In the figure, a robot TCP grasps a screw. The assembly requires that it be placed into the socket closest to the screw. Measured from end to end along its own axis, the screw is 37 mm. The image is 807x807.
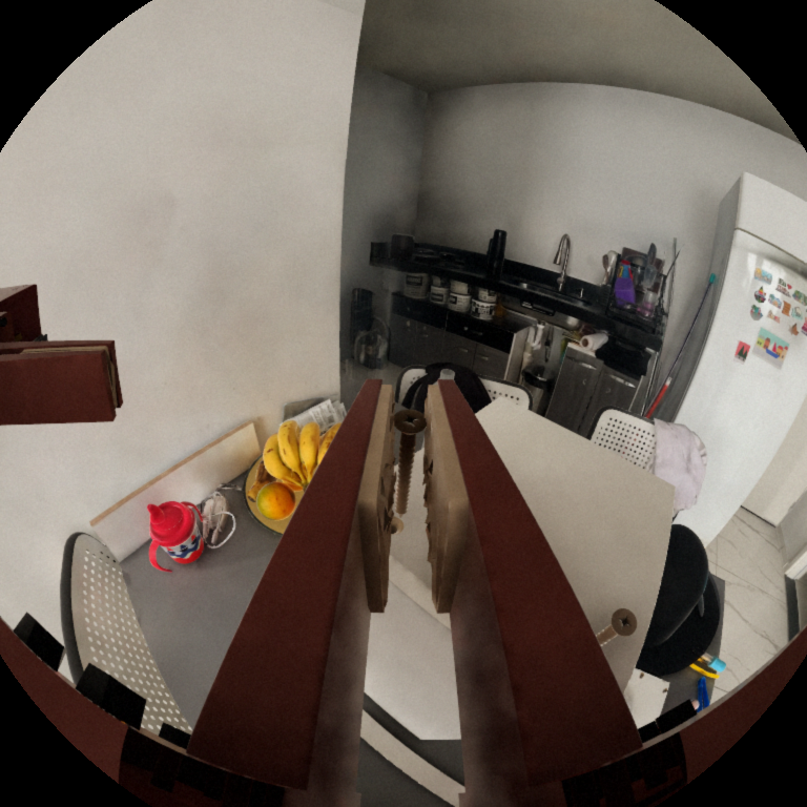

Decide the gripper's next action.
Tilt the screw's rear end 5.1° away from the camera, pivoting on its bottom. Move the screw 2.3 mm left and 4.7 mm away from the camera. Then guide it straight in.
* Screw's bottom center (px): [400, 518]
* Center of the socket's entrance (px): [391, 525]
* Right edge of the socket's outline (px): [402, 526]
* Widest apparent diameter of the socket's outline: 21 px
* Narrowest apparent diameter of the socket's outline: 16 px
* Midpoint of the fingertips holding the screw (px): [409, 430]
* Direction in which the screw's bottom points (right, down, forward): [-0.06, 0.80, 0.60]
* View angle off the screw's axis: 33.4°
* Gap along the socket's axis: 9.9 mm
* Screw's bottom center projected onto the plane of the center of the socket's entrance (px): [397, 538]
